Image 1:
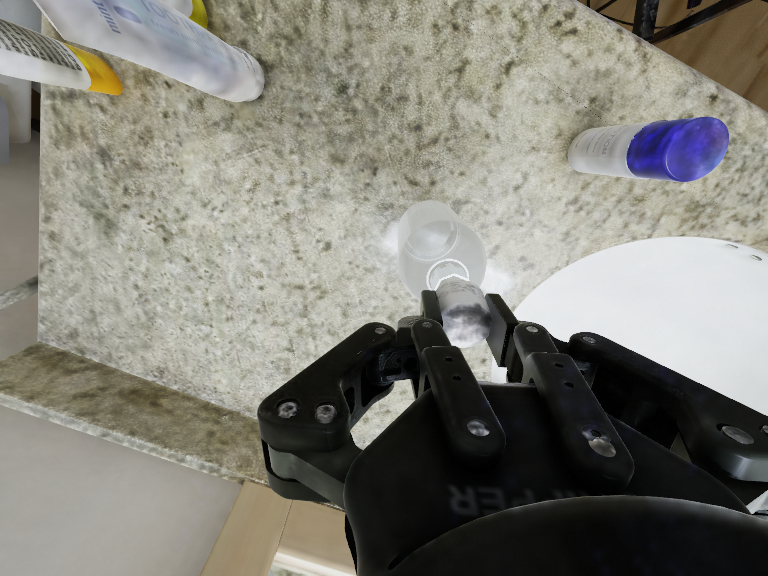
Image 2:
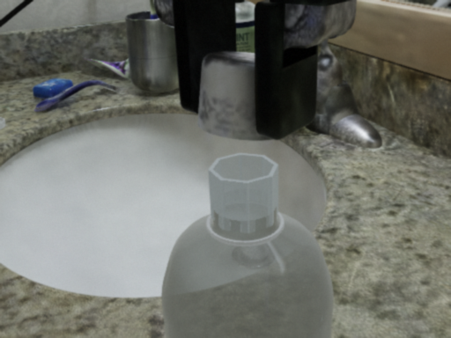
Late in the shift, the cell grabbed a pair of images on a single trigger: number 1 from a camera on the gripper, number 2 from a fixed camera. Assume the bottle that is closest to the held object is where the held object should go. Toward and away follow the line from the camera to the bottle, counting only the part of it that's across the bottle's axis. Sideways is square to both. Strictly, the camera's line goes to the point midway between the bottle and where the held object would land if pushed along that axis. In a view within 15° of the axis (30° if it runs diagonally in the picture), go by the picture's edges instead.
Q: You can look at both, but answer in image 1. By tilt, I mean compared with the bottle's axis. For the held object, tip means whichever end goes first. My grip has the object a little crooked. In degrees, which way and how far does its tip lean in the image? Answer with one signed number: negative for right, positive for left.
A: -5°
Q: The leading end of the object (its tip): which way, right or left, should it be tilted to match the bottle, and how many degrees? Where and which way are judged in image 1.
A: Left, 5°
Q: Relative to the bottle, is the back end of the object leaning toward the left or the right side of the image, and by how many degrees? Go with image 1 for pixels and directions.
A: Toward the left side, 5 degrees
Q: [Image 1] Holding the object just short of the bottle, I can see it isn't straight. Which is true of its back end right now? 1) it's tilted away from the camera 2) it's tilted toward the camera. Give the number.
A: 1
